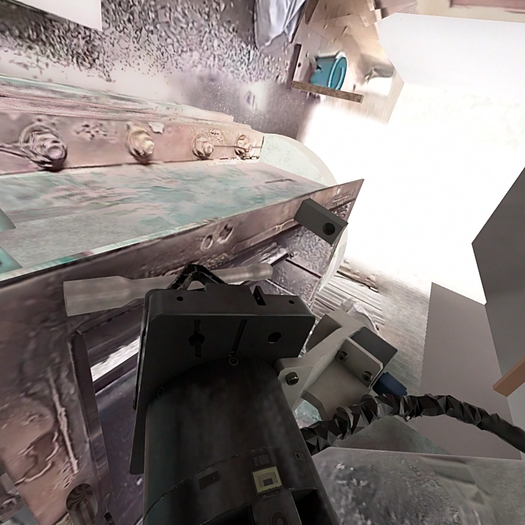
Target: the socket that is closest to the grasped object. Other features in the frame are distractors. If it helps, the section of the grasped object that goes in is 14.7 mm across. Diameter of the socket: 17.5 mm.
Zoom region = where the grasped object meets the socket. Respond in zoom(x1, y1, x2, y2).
zoom(210, 200, 360, 350)
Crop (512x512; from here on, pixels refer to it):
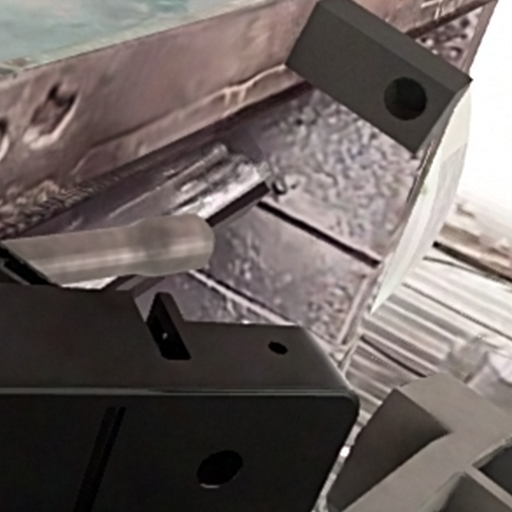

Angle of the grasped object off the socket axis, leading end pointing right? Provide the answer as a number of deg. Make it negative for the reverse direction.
17.6

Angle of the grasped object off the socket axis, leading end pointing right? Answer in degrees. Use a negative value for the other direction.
17.6

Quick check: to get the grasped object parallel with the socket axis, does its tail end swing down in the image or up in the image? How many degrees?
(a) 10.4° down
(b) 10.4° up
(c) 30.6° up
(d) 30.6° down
a

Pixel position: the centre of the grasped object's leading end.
(201, 239)

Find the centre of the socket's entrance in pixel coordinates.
(405, 99)

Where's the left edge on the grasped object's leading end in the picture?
(186, 233)

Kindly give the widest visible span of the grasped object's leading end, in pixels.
47 px

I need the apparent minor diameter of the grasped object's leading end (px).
31 px

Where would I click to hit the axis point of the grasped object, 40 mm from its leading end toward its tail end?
(75, 257)

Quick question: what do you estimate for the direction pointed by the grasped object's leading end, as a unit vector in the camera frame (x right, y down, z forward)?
[0.76, -0.08, 0.65]

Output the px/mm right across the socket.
2.5

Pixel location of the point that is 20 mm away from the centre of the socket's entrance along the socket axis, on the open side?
(387, 111)

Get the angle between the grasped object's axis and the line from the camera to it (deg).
48.4°

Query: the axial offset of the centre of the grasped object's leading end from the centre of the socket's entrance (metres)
0.1559 m

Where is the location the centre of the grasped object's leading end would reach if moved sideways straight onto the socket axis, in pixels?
(201, 240)

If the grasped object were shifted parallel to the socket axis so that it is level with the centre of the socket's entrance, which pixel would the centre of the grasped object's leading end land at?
(405, 98)

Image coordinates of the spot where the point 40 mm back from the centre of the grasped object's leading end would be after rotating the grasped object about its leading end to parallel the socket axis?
(111, 302)
